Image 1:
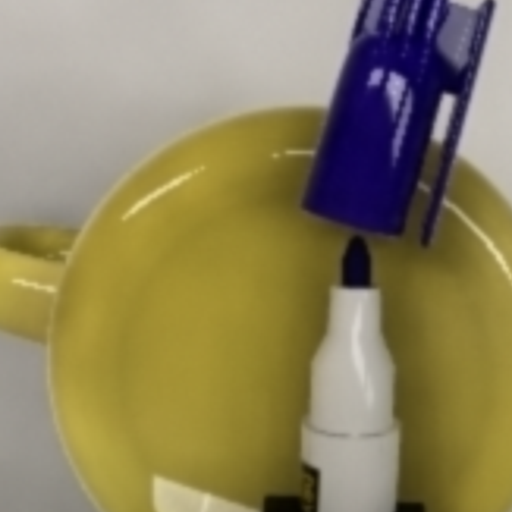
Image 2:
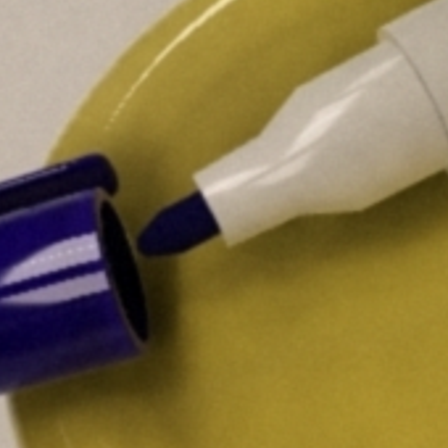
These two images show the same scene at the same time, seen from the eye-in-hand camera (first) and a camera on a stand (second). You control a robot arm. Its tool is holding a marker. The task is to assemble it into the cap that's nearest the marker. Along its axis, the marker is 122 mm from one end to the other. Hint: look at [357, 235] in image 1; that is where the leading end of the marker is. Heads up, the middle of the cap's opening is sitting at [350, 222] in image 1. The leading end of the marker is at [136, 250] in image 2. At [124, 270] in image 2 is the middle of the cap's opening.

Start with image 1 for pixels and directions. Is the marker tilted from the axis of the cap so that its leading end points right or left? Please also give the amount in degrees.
15° left

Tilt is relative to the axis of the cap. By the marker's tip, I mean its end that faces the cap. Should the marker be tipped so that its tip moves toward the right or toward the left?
Its tip should move toward the right.

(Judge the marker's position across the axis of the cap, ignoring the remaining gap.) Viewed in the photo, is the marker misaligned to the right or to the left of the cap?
Right

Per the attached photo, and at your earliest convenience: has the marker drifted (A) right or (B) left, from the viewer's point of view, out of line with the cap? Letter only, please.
A

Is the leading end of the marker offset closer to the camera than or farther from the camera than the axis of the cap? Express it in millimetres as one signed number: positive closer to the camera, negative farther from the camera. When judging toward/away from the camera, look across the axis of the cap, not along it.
0
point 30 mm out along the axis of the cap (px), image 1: [294, 412]
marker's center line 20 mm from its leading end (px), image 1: [353, 368]
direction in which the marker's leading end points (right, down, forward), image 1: [0.03, -0.98, -0.21]
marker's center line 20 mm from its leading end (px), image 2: [333, 146]
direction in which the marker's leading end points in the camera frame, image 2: [-0.89, 0.46, -0.01]
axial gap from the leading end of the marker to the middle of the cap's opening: 1 mm
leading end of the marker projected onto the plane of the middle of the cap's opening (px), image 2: [121, 254]
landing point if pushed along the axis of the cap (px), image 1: [360, 225]
